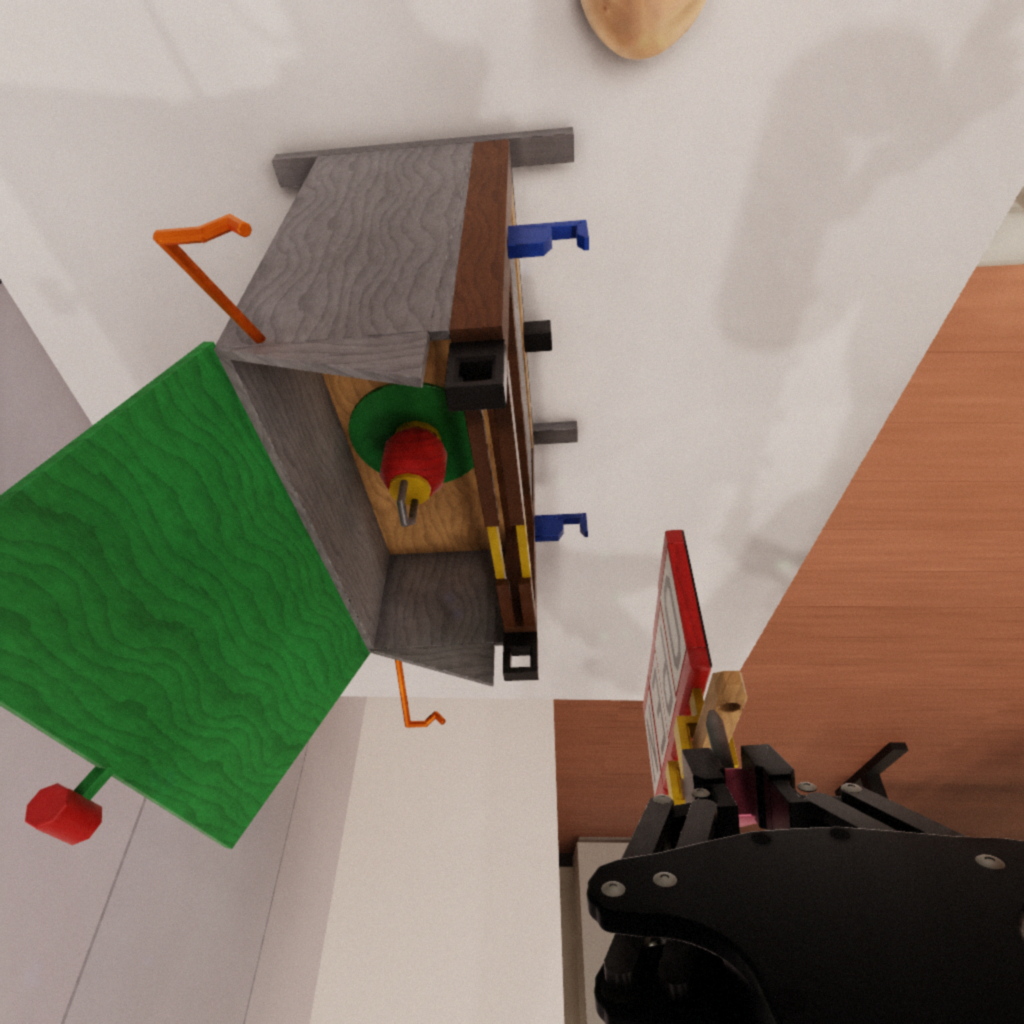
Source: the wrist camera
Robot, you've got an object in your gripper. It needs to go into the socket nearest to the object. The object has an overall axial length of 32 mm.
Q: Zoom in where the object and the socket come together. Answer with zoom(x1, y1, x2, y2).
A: zoom(630, 670, 790, 830)
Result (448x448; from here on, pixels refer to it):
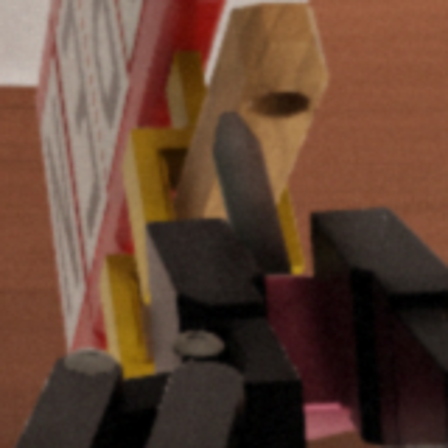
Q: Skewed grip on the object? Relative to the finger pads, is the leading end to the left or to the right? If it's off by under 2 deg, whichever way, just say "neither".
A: neither
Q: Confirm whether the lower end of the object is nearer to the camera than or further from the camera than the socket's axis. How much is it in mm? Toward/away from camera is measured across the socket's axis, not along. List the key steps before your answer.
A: Leading end at (228, 113), socket at (279, 104)
Gap along the axis ≈ 2.3 mm
Pushed straight in, it lands at (224, 94)
Its miss has a component of 17.4 px nearer to the camera
Scale that way ≈ 3.77 px/mm
Offset = 17.4 / 3.77 = 4.6 mm
Answer: 4.6 mm nearer
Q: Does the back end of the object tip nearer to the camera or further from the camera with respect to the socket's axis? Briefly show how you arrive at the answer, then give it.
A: Leading end at (228, 113)
20 mm back along its center line: (272, 301)
If it were straight, that would be at (265, 298)
The difference has a component of 4.1 px further from the camera
At about 3.31 px/mm, that's 4.1 / 3.31 = 1.2 mm
Its back end leans asin(1.2 / 20) = 3° that way, so its leading end points nearer to the camera
Answer: Further
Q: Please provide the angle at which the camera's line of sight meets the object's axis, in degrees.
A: 70
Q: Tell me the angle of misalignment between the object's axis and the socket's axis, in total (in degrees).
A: 4
